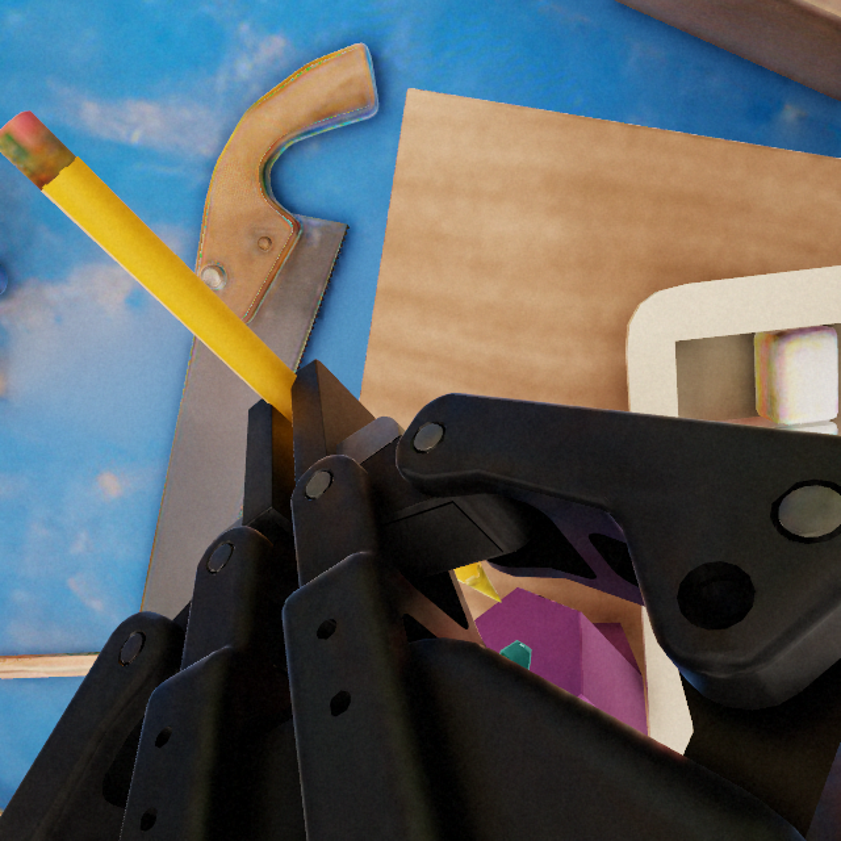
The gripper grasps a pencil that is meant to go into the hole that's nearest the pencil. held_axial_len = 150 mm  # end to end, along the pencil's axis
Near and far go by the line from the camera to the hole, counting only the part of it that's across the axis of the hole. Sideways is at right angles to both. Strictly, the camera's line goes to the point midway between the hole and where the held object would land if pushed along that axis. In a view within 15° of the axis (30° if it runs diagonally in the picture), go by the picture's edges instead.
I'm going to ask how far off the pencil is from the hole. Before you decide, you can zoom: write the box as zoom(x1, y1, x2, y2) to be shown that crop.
zoom(430, 530, 630, 730)
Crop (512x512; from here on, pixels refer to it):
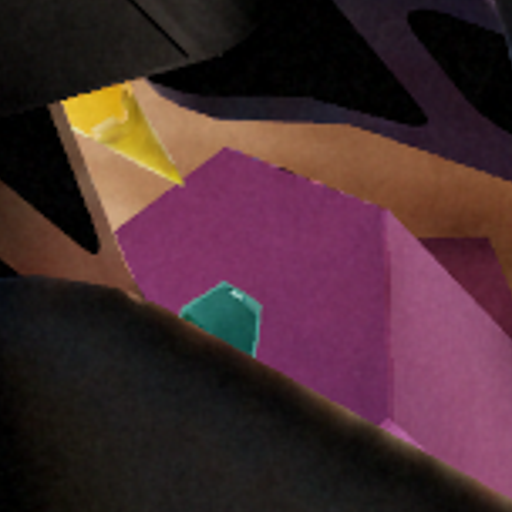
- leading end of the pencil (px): (182, 183)
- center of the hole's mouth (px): (217, 332)
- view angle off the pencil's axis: 42 degrees
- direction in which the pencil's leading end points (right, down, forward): [0.57, 0.63, 0.53]
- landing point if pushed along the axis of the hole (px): (252, 248)
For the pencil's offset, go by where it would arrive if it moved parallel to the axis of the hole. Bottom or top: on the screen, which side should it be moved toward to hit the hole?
bottom
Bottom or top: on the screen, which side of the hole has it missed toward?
top
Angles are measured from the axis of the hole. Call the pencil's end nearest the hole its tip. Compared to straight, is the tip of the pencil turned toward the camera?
Yes
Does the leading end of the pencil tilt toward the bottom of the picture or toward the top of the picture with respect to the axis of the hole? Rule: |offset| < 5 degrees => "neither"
neither
